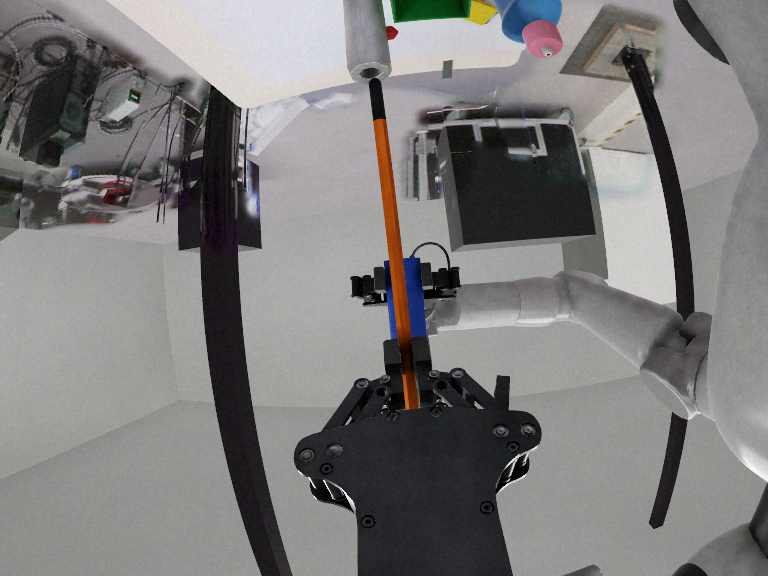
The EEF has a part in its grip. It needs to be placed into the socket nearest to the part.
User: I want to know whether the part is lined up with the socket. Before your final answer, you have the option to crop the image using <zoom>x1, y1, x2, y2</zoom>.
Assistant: <zoom>300, 40, 400, 140</zoom>
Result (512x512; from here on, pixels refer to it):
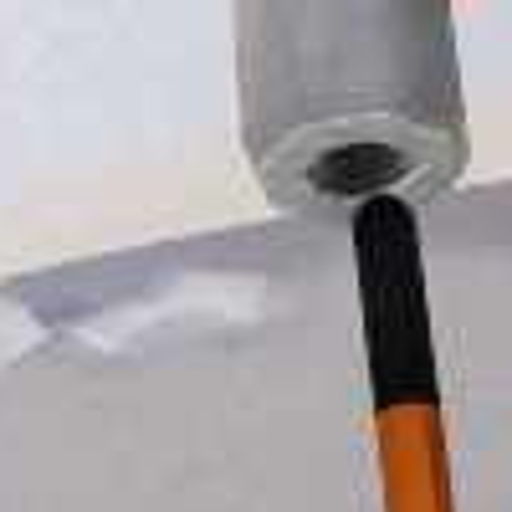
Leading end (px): x=380, y=202
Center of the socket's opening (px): x=360, y=173
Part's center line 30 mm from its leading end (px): x=410, y=437
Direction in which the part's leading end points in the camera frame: [-0.11, -0.99, -0.05]
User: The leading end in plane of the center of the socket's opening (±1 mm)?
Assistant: No
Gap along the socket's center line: 3.0 mm
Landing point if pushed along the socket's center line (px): x=378, y=180
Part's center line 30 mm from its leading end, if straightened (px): x=405, y=433
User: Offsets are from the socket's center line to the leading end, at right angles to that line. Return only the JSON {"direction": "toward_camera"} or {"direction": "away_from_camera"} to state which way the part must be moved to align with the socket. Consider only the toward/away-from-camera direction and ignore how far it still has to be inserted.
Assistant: {"direction": "toward_camera"}
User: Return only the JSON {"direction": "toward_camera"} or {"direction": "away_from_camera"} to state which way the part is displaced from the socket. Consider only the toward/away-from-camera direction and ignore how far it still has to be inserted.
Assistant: {"direction": "away_from_camera"}
